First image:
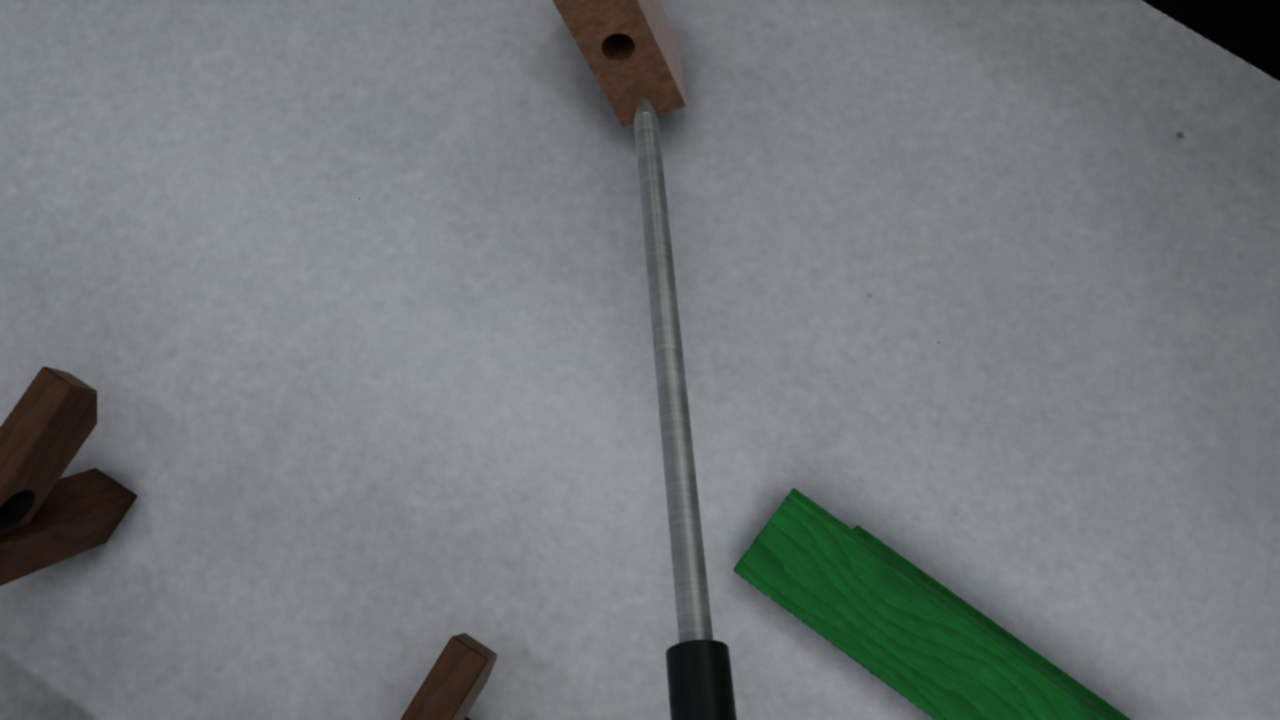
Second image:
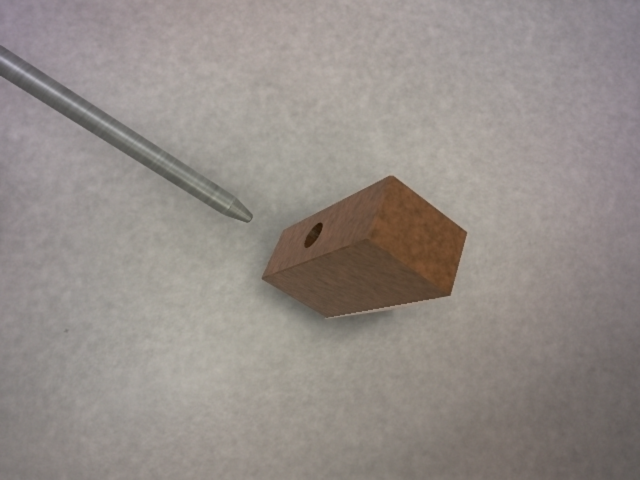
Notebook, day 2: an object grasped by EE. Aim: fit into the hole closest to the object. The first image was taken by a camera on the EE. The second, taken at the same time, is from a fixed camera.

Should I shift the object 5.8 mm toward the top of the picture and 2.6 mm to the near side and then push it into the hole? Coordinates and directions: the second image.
Yes. It's already straight, so go ahead.
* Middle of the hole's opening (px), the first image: (618, 47)
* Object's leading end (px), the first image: (644, 101)
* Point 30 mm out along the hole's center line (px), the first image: (624, 129)
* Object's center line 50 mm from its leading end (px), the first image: (659, 257)
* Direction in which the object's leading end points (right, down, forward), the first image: [-0.06, -0.83, 0.55]
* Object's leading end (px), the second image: (250, 219)
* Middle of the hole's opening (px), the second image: (313, 235)
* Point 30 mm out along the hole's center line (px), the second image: (224, 176)
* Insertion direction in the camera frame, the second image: [0.78, 0.51, 0.36]
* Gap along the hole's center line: 17.1 mm
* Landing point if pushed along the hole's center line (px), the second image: (299, 250)
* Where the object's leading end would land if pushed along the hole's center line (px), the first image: (639, 56)
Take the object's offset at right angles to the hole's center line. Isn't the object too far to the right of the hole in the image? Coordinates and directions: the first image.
Yes
